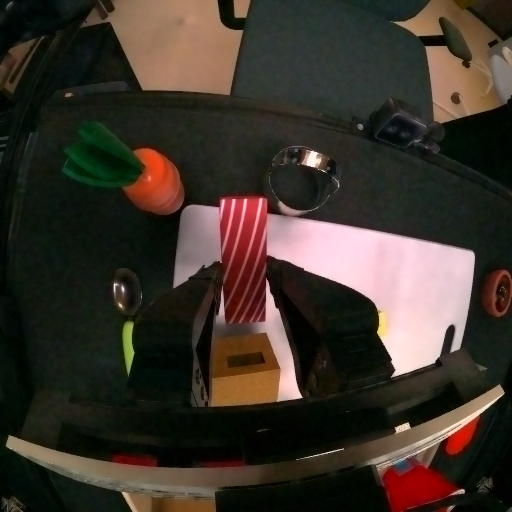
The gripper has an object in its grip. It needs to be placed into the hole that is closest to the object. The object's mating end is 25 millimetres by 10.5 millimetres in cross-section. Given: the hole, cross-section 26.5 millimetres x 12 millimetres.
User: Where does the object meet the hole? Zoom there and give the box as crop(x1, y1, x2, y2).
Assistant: crop(100, 140, 370, 410)
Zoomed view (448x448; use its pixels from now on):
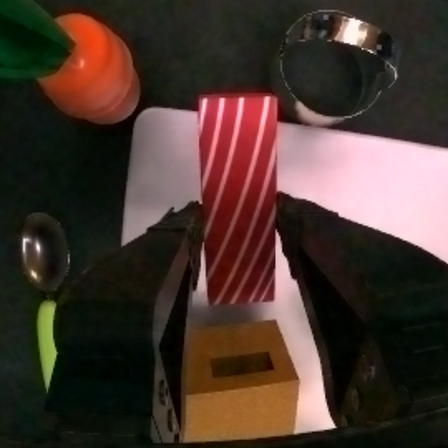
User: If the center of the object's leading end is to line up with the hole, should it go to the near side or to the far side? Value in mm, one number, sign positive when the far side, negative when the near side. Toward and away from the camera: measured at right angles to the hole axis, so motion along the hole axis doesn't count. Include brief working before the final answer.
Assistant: Leading end at (240, 296), hole at (241, 364)
Gap along the axis ≈ 37.3 mm
Pushed straight in, it lands at (241, 363)
Its miss has a component of 0.6 px to the far side
Scale that way ≈ 1.62 px/mm
Offset = 0.6 / 1.62 = 0.4 mm
=> -0.4
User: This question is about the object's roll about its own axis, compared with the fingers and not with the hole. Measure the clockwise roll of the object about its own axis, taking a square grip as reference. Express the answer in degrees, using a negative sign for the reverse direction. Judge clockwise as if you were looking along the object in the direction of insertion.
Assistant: -3
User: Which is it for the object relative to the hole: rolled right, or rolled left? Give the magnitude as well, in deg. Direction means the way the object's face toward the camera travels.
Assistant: 3° left
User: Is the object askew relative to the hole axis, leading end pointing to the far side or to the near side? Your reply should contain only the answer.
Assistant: Near side
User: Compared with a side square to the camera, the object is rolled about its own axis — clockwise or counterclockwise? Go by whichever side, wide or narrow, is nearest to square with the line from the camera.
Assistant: Counterclockwise
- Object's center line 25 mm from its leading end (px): (239, 239)
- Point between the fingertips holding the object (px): (237, 201)
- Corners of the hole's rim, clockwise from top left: (209, 358), (268, 351), (274, 369), (212, 378)
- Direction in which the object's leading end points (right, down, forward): [0.00, 0.94, 0.35]
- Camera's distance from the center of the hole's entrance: 18.8 cm
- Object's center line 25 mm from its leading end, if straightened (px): (239, 240)
